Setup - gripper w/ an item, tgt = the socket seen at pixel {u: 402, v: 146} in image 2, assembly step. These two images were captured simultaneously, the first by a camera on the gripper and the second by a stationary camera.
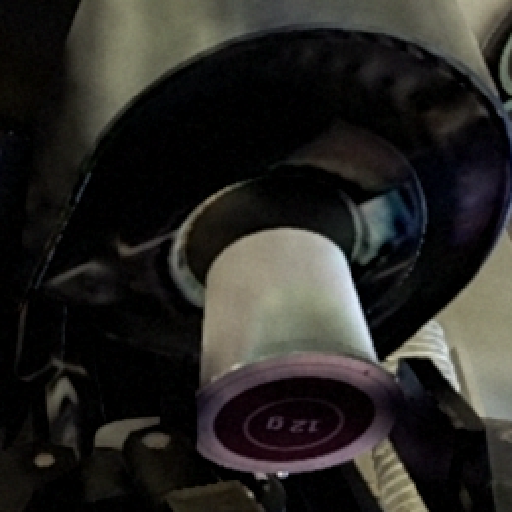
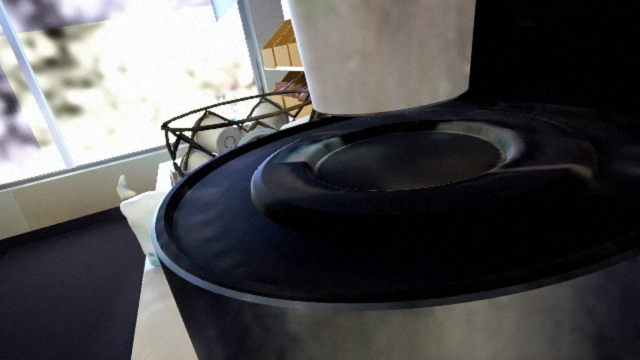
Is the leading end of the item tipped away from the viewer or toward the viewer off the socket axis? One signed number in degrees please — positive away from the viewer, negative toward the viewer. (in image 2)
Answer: 0
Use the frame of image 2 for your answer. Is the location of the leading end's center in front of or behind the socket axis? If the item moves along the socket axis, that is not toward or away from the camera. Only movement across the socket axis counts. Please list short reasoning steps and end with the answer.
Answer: Image 2: leading end at (387, 98), socket at (402, 146)
Image 1: leading end at (276, 279), socket at (271, 256)
Let g be the gap along the axis, d the offset away from image 2's camera, and s the offset to the right in image 2
s ≈ -2.6 mm
In image 2 it looks 12.1 mm out along the axis: 0.95 g + 0.31 d = 12.1
In image 1 it looks 6.2 mm out along the axis: 0.71 g + 0.65 d + 0.27 s = 6.2
Solving: g = 14.4 mm, d = -5.1 mm
So: in front
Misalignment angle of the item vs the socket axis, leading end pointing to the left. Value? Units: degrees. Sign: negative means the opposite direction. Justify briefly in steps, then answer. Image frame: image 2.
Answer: Leading end at (387, 98)
20 mm back along its center line: (379, 10)
If it were straight, that would be at (378, 10)
The difference has a component of 1.2 px to the right
At about 4.54 px/mm, that's 1.2 / 4.54 = 0.3 mm
Its back end leans asin(0.3 / 20) = 1° that way, so its leading end points to the left
So: +1
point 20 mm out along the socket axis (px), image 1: (278, 310)
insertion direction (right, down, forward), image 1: [-0.04, -0.85, 0.53]
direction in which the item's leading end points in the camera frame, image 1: [-0.03, -0.85, 0.52]
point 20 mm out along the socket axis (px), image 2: (395, 71)
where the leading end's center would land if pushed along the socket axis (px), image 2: (393, 153)
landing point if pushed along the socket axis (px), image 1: (270, 240)
